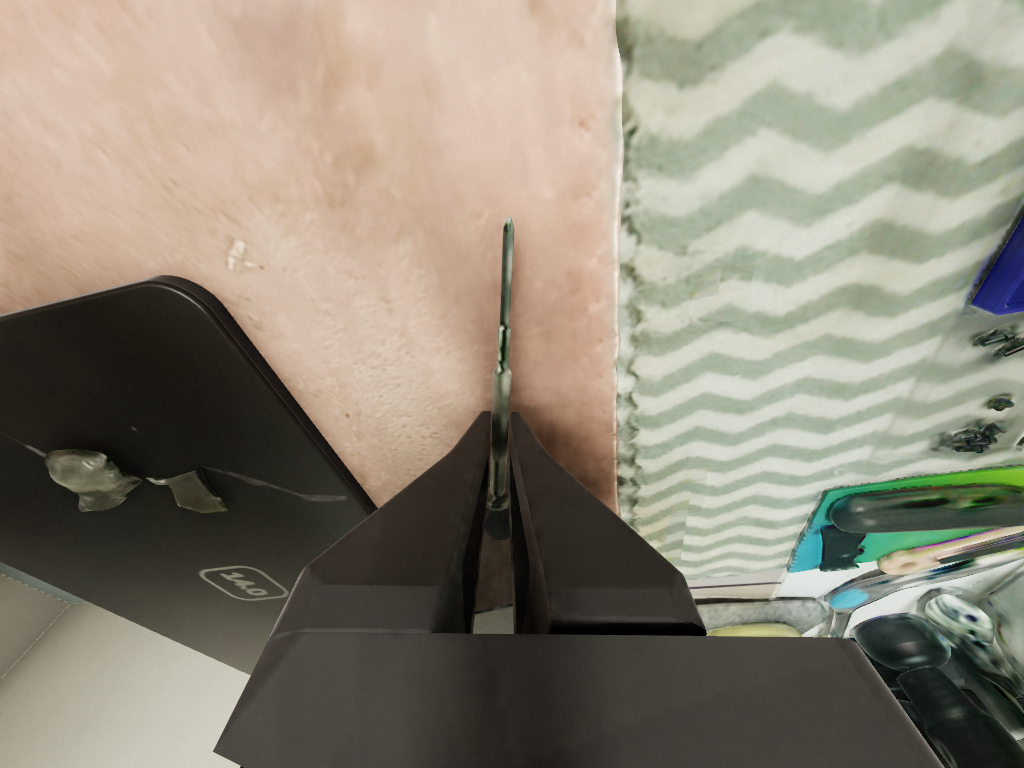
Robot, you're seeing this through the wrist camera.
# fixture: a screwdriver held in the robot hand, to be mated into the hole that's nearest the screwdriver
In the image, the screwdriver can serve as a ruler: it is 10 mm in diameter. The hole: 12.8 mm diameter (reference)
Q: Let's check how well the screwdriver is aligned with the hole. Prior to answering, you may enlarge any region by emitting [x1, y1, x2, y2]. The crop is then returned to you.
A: [450, 410, 620, 580]
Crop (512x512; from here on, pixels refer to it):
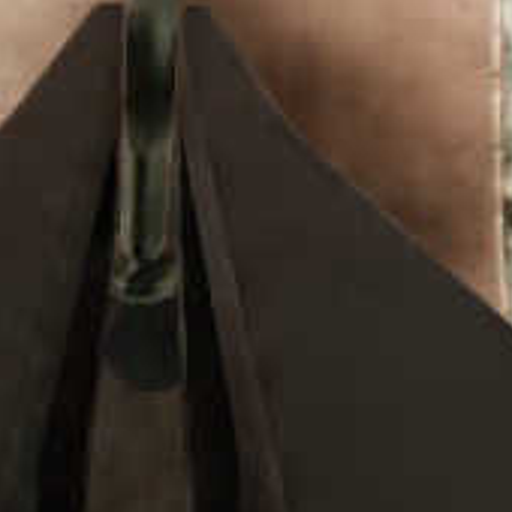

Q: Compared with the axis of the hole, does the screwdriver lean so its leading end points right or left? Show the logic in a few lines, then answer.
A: Leading end at [141, 276]
30 mm back along its center line: [149, 102]
If it were straight, that would be at [110, 120]
The difference has a component of 42.3 px right
At about 8.67 px/mm, that's 42.3 / 8.67 = 4.9 mm
Its tail end leans asin(4.9 / 30) = 9° that way, so its leading end points left
Final answer: Left

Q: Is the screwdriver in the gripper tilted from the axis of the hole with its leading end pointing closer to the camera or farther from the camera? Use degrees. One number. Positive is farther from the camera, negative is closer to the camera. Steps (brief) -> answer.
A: If it were straight, the screwdriver would be seen about 36° from end-on
It's seen about 40° from end-on
Its tail end leans 40 - 36 = 4° farther from the camera, so its leading end points closer to the camera
Final answer: -4

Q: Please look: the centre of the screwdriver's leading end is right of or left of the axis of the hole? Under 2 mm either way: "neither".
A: neither

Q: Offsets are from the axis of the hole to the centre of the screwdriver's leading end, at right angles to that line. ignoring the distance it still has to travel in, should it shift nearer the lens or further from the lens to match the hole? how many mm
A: nearer the lens, 8.3 mm

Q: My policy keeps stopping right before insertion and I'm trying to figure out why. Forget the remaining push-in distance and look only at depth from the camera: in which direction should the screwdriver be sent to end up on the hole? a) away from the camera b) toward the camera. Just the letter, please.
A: b
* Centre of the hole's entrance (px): [155, 343]
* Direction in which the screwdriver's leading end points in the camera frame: [-0.05, 0.86, 0.52]
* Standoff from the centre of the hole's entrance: 2.4 mm
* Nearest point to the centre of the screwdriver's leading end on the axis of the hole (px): [153, 332]
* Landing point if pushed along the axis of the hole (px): [143, 287]
